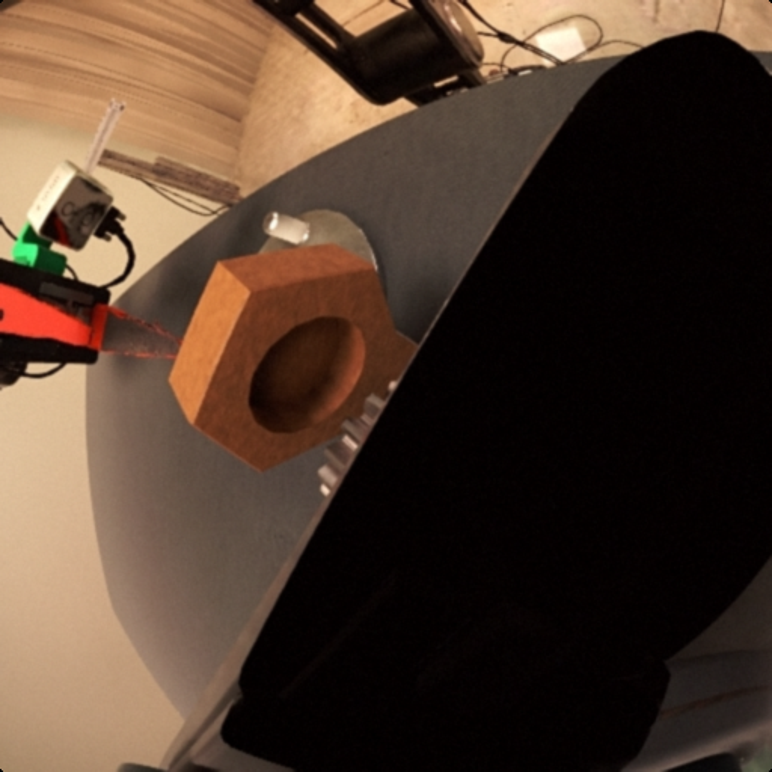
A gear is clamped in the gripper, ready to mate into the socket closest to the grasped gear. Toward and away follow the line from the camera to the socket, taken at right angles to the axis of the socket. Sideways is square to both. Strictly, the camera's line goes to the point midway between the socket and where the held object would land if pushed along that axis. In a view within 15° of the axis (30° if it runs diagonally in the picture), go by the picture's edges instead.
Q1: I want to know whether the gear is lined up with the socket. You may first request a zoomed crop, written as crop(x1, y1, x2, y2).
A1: crop(270, 280, 550, 560)
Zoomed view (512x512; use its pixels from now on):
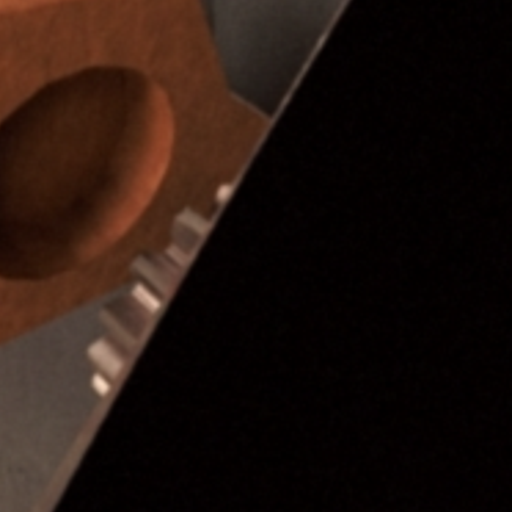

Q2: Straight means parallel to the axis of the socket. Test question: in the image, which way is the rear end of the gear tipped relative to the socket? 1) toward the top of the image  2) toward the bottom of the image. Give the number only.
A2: 1

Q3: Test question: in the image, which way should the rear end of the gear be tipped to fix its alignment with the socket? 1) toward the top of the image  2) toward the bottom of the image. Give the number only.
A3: 2

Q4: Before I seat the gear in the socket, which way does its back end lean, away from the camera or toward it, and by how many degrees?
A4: Away from the camera, by 2 degrees.

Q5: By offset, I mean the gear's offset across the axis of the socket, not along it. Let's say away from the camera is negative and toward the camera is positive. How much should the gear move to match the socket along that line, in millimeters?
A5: +6.1 mm

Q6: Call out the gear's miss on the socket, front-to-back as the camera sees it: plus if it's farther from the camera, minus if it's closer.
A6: +6.1 mm

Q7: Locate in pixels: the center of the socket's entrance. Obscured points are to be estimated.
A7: (75, 181)

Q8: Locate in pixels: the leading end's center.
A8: (192, 291)

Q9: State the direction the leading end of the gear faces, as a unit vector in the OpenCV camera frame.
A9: [-0.70, -0.54, 0.47]

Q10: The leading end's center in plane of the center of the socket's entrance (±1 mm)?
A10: no

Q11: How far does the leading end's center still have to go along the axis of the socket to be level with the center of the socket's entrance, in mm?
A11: 27.3 mm

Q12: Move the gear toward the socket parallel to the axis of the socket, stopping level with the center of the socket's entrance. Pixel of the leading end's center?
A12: (93, 194)
